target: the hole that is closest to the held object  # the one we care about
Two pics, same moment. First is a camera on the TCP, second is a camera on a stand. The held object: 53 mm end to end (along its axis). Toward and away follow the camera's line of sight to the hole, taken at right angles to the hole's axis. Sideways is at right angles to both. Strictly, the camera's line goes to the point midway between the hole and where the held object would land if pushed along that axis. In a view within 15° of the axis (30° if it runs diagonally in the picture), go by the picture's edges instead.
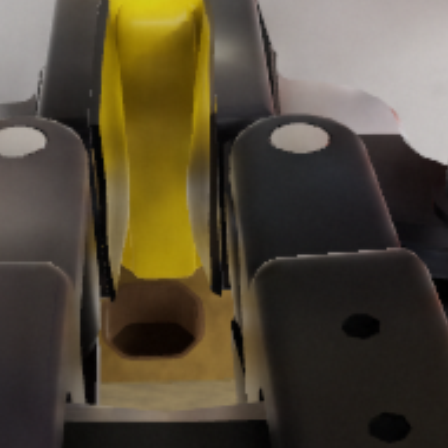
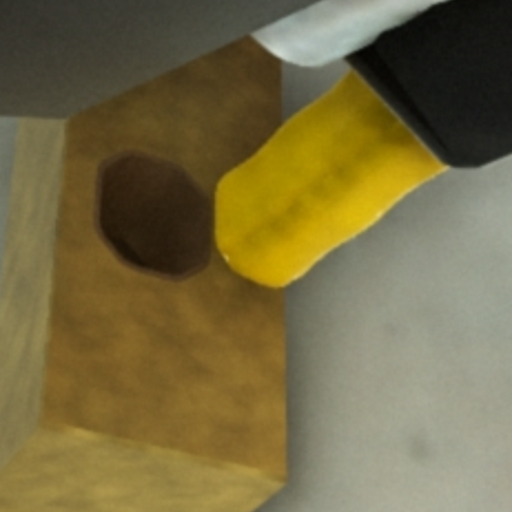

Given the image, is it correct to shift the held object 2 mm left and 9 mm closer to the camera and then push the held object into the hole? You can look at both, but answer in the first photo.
No. Swing the held object's back end 9.0 degrees closer to the camera, pivoting on its leading end. Then make that move, and guide it straight in.
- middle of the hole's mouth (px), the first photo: [152, 320]
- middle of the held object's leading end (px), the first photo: [163, 256]
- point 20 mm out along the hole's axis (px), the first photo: [150, 260]
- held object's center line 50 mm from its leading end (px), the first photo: [154, 7]
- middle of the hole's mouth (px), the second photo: [153, 214]
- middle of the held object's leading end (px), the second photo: [246, 239]
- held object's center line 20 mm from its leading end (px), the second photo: [373, 137]
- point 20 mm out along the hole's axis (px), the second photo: [244, 99]
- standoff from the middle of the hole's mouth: 3 mm
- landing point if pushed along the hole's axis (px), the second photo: [232, 254]
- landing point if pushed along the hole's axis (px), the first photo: [163, 265]
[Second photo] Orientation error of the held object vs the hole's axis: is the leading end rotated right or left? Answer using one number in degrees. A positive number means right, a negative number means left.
-7.3
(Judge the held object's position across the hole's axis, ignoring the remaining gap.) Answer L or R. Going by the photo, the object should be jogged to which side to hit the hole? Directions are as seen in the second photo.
L
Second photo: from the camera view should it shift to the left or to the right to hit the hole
to the left
